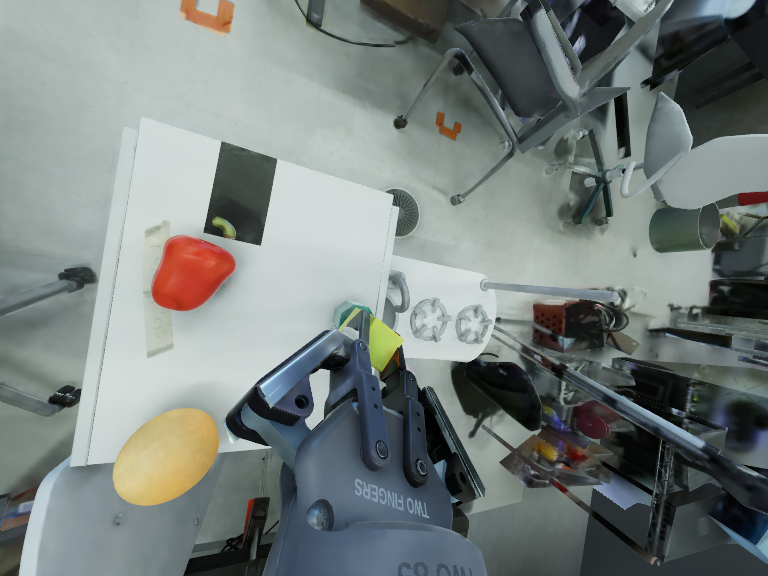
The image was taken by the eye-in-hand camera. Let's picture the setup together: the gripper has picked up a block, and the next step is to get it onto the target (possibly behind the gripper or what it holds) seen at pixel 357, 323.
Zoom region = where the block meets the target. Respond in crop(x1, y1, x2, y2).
crop(320, 270, 420, 370)
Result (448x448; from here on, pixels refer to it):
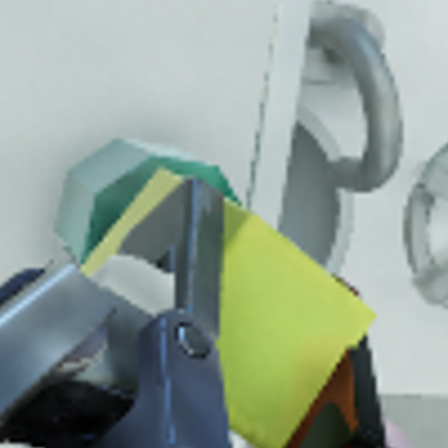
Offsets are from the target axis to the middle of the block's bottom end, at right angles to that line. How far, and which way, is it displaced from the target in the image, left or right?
2.7 mm left
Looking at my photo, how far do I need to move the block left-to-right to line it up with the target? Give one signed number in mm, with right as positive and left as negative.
+2.7 mm
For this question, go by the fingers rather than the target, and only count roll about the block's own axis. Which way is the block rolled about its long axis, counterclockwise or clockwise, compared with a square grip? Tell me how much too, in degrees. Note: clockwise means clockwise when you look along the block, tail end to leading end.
Clockwise, 4.8°
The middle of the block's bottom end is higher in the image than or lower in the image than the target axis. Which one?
Lower
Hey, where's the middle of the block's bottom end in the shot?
x=168, y=262
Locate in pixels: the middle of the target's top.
x=169, y=241
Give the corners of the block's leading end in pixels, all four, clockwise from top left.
x=160, y=165, x=260, y=247, x=177, y=358, x=70, y=279
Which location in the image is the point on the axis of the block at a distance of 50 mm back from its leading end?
x=244, y=322
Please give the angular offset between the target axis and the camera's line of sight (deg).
18.7°
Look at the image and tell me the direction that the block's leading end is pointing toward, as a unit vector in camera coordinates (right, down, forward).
[-0.36, -0.05, 0.93]
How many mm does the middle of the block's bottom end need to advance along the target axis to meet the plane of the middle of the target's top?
Can't tell exactly from this far: probably 0 to 24 mm. A closer look would settle it.
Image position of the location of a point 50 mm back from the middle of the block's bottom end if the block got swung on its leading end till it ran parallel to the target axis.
x=243, y=323
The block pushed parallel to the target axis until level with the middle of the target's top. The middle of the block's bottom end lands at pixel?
x=157, y=253
